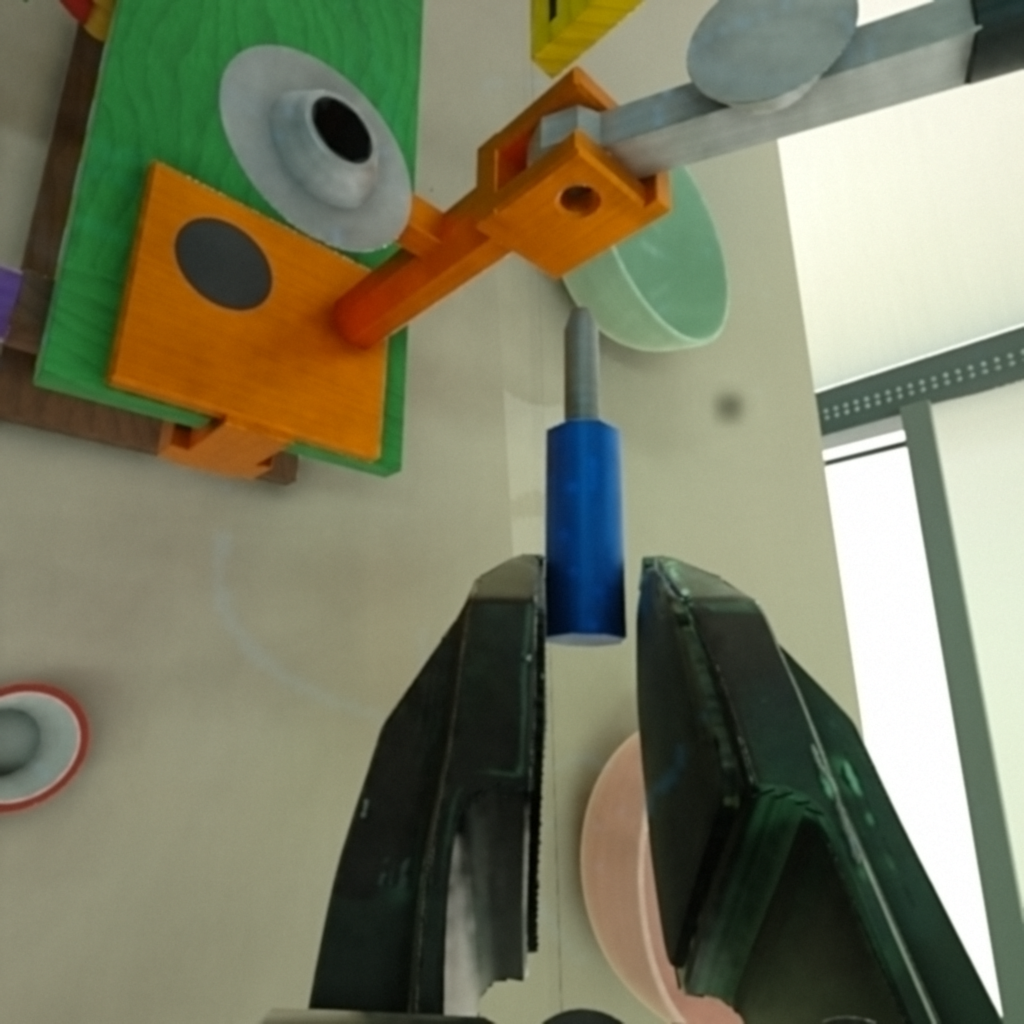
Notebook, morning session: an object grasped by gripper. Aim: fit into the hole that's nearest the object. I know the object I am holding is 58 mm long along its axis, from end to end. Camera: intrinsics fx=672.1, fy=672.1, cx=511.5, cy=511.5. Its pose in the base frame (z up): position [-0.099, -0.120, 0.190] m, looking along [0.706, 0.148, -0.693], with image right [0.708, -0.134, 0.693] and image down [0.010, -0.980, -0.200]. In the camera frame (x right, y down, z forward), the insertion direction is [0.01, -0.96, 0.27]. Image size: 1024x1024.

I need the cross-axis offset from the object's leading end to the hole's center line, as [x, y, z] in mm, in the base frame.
[-4.1, 0.7, 3.3]
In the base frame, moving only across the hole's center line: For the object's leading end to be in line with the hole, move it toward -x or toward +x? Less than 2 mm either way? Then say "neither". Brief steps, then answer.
Move to the right ≈ -0.2 mm, along [0.63, -0.13, 0.77]
Move away from the viewer ≈ -5.3 mm, along [0.75, -0.13, -0.64]
x: -0.2 × 0.63 + -5.3 × 0.75 = -4.1 mm
Final answer: -x
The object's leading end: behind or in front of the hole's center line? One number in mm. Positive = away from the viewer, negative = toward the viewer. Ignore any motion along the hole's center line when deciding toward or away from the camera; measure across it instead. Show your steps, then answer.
Leading end at [580, 311], hole at [578, 201]
Gap along the axis ≈ 18.8 mm
Pushed straight in, it lands at [579, 222]
Its miss has a component of 20.4 px away from the viewer
Scale that way ≈ 3.82 px/mm
Offset = 20.4 / 3.82 = 5.3 mm
Final answer: +5.3
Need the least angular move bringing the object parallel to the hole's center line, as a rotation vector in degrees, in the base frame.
[2, -1, 3]
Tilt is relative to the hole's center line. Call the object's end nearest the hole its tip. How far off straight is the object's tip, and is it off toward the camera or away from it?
4°, away from the camera
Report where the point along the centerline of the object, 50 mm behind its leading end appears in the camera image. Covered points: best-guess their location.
[583, 586]
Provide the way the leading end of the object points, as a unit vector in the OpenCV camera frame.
[0.02, -0.94, 0.33]
